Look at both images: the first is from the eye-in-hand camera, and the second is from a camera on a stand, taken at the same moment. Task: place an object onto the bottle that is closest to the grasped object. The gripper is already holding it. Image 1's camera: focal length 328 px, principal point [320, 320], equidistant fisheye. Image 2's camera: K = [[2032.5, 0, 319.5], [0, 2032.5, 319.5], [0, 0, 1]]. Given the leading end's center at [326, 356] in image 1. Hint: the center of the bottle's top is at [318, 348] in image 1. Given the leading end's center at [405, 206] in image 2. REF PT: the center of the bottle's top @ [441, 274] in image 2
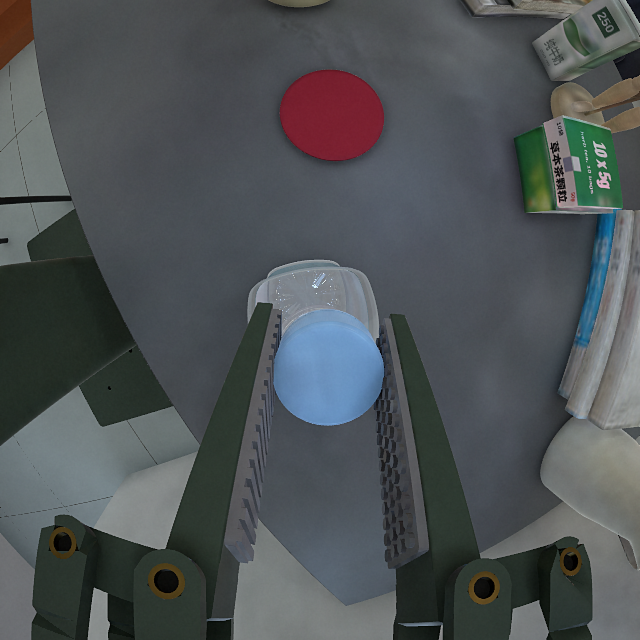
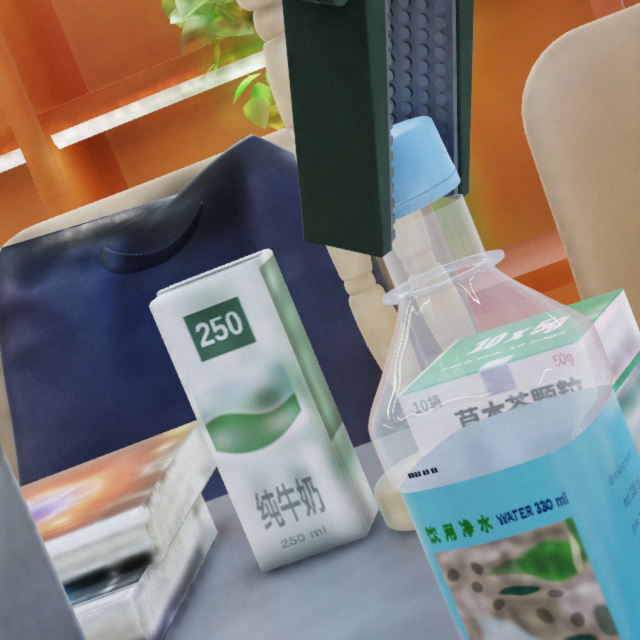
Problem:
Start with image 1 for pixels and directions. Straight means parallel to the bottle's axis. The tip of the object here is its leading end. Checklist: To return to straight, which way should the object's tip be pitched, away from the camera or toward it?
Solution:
The tip should be pitched 1.6° toward the camera.

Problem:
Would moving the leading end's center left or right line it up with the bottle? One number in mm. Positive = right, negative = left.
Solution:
-2.1

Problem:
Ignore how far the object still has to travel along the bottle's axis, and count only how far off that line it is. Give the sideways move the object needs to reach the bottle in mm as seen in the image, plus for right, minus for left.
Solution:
-2.1 mm
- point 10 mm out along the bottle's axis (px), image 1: [320, 357]
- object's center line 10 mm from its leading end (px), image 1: [327, 367]
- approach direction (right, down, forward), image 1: [-0.07, -0.22, 0.97]
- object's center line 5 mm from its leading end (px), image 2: [397, 188]
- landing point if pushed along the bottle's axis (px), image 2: [433, 275]
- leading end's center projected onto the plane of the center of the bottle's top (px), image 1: [322, 340]

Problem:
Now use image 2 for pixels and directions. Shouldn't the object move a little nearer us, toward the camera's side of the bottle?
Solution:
Yes

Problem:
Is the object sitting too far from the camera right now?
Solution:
Yes
